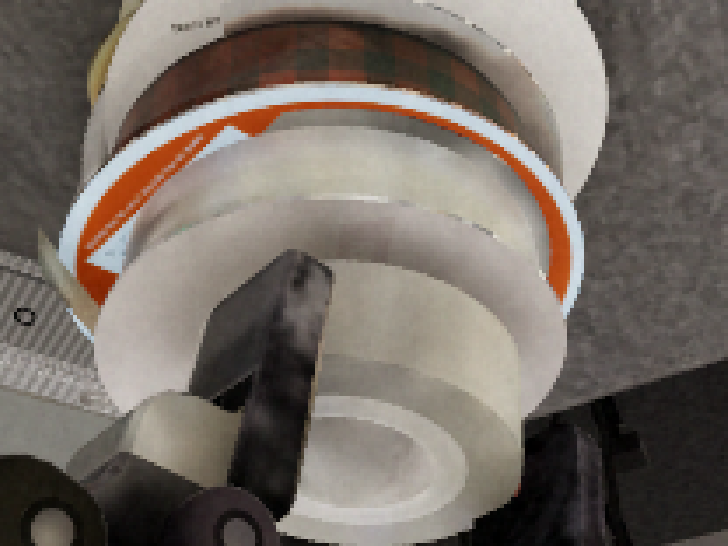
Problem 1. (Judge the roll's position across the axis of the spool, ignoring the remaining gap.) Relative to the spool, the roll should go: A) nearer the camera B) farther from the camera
B
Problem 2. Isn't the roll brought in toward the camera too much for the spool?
Yes
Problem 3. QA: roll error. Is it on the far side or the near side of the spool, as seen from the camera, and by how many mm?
Near side, 8 mm
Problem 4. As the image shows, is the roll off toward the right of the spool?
Yes
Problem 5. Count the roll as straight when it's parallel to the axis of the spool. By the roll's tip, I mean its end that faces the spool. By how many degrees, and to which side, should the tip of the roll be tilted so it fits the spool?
8° to the left
